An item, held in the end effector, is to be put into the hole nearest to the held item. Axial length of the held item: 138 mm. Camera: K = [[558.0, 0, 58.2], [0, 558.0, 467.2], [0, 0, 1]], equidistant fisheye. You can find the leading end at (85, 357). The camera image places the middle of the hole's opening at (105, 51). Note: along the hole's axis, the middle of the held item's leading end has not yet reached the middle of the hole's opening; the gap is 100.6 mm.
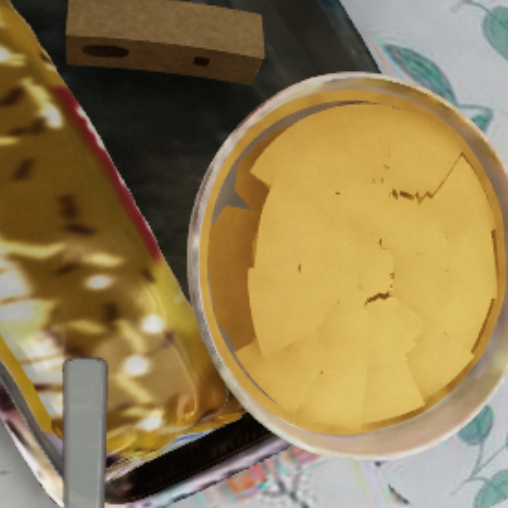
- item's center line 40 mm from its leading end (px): (83, 506)
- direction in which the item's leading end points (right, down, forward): [0.01, -1.00, -0.10]
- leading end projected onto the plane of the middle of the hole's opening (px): (105, 41)
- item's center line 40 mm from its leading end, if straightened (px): (74, 506)
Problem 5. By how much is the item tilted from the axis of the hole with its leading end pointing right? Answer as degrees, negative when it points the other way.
-4
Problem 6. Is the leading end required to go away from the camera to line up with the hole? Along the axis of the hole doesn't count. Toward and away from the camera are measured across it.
yes
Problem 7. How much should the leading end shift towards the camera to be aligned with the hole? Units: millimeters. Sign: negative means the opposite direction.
-5.5
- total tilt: 4 degrees
